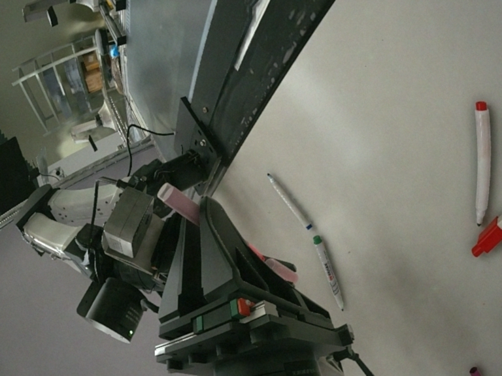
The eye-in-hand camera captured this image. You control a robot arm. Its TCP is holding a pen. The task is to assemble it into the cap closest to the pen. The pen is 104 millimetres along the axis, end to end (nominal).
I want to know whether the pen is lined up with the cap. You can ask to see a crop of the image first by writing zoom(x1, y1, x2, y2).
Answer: zoom(230, 230, 330, 330)
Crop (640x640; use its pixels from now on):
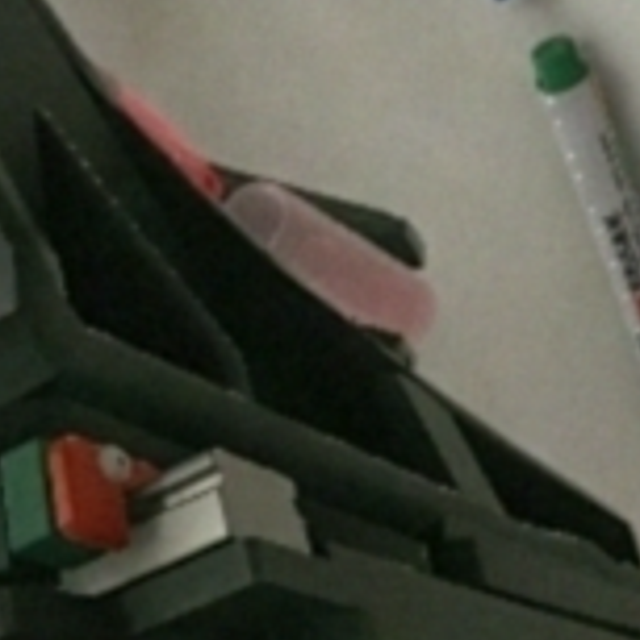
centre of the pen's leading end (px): (216, 196)
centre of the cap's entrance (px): (251, 220)
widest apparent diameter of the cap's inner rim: 76 px
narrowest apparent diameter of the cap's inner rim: 54 px
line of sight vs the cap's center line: 45°
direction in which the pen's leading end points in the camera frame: [0.64, 0.58, 0.51]
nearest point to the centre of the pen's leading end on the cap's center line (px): (190, 181)
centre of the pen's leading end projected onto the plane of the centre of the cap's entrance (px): (277, 235)

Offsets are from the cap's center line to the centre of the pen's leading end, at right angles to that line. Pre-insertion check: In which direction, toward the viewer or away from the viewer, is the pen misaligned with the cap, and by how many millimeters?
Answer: Toward the viewer, 6 mm

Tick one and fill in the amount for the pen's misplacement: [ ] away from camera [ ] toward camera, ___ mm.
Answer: Toward camera, 6 mm

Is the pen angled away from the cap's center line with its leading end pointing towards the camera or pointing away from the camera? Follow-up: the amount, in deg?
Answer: Can't tell exactly from this view: somewhere between 17° towards and 16° away. A closer look or another angle would help.
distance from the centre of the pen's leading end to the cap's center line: 6 mm
